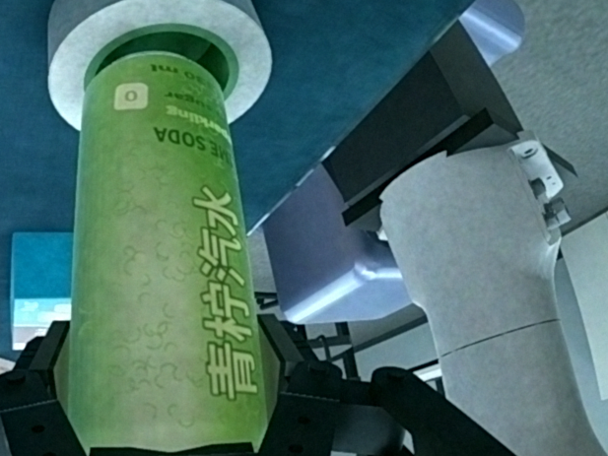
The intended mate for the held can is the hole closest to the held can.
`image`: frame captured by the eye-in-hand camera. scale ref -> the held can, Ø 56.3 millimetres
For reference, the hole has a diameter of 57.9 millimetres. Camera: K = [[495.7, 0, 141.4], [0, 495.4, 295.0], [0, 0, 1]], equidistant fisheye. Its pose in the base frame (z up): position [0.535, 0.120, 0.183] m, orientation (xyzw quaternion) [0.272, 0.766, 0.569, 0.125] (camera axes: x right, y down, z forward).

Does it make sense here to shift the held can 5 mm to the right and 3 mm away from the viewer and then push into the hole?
Not yet. Tilt the held can's back end 5 deg to the right and 6 deg away from the viewer, pivoting on its leading end. Then make that move, and slide it straight in.

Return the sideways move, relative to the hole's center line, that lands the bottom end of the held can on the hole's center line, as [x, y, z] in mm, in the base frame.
[-3.3, 4.8, 0.0]

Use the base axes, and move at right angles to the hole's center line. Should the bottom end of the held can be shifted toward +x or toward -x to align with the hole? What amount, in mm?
-x, 3 mm

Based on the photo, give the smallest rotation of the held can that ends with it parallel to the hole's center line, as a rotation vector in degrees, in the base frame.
[-7, -2, 0]

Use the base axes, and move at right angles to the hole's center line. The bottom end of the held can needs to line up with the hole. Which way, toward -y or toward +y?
+y
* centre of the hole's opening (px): [162, 82]
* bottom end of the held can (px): [152, 96]
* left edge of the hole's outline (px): [95, 94]
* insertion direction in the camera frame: [-0.12, -0.94, 0.32]
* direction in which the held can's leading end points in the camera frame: [-0.02, -0.91, 0.41]
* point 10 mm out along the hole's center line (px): [165, 99]
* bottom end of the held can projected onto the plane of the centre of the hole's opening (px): [149, 79]
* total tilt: 8 deg
